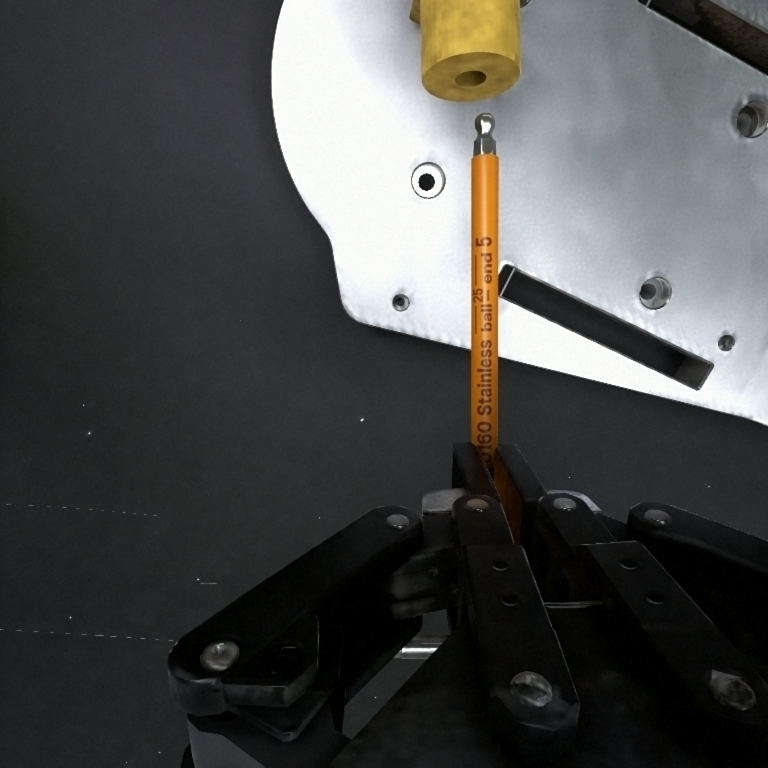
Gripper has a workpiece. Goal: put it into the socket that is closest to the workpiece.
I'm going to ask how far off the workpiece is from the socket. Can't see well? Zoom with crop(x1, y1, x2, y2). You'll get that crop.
crop(400, 40, 600, 240)
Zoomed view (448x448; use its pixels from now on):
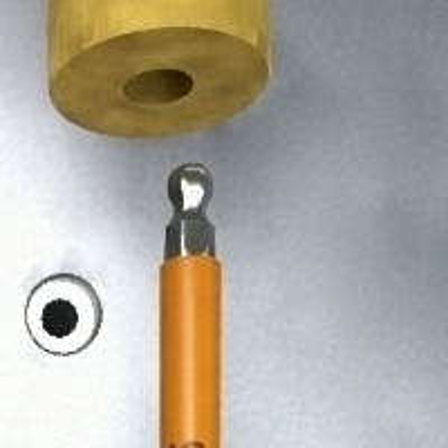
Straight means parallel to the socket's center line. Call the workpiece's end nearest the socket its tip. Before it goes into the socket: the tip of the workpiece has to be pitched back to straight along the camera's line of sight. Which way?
Away from the lens
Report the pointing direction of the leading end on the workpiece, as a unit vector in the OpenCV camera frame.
[-0.01, -1.00, -0.08]
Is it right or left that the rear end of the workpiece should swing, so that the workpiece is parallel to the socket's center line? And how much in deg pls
1° right
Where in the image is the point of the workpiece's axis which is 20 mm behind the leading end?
(190, 330)
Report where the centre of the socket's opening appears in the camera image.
(158, 87)
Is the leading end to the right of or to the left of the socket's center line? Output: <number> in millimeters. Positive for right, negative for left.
+3.8
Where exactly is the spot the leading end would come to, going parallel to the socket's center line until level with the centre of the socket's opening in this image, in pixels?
(188, 83)
